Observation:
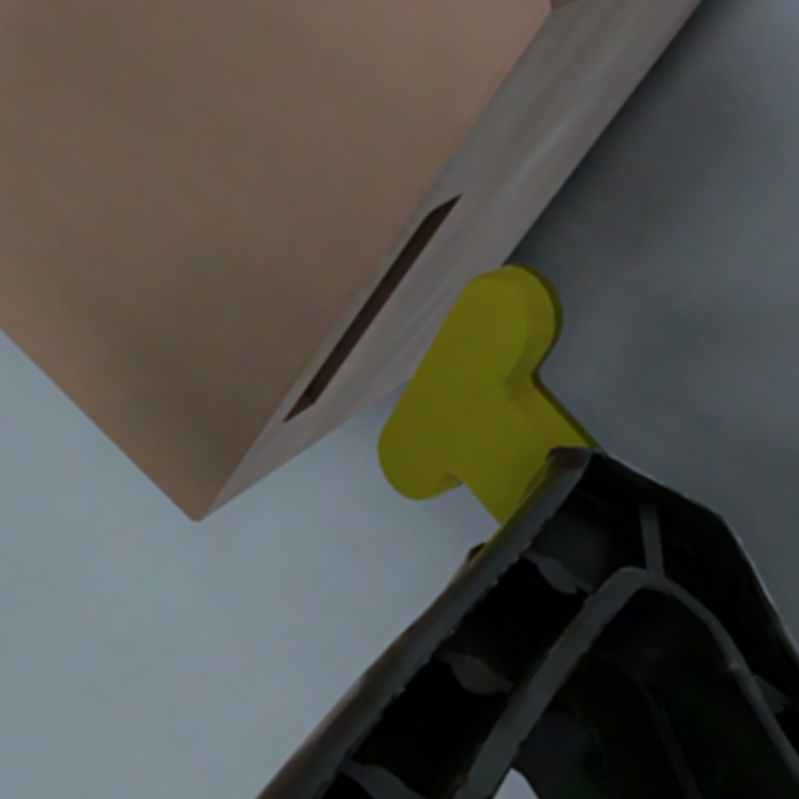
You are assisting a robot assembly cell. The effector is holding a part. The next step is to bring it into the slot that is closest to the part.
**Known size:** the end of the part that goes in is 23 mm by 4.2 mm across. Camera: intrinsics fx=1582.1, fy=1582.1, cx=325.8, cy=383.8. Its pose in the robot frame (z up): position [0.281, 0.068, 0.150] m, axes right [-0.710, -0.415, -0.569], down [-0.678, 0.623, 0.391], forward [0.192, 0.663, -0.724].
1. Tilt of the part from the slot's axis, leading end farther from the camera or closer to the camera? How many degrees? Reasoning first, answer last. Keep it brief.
If it were straight, the part would be seen about 81° from end-on
It's seen about 71° from end-on
Its back end leans 81 - 71 = 10° closer to the camera, so its leading end points farther from the camera
=> farther, 10 deg
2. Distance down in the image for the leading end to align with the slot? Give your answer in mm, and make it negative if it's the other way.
+1.3
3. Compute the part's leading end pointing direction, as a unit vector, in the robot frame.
[0.98, 0.04, -0.19]
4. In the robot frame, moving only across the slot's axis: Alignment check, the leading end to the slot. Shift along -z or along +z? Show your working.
Move down in the image ≈ 1.3 mm, along [0.00, 0.77, 0.63]
Move farther from the camera ≈ -1.6 mm, along [0.00, 0.63, -0.77]
z: 1.3 × 0.63 + -1.6 × -0.77 = 2.1 mm
=> +z
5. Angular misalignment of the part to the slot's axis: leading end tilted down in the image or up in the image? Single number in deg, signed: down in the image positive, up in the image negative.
-5
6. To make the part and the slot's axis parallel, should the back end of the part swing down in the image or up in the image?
up
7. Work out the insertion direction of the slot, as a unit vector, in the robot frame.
[1.00, 0.00, 0.00]
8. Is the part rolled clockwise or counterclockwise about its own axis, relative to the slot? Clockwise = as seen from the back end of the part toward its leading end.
counterclockwise
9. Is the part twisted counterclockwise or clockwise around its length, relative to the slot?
counterclockwise
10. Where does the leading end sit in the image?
(432, 352)
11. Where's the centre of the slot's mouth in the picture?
(367, 314)
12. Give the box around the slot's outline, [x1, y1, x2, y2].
[279, 192, 464, 426]
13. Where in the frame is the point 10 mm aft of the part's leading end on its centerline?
(516, 446)
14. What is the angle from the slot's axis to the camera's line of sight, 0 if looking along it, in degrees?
78 deg
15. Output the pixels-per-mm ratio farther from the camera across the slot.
2.6
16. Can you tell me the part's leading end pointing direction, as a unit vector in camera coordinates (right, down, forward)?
[-0.60, -0.71, 0.36]
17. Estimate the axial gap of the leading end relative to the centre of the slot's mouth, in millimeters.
5.4 mm
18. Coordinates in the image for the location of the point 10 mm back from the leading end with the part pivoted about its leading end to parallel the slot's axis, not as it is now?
(528, 441)
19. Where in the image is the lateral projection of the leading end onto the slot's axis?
(418, 362)
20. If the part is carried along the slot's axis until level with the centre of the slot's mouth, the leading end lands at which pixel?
(382, 305)
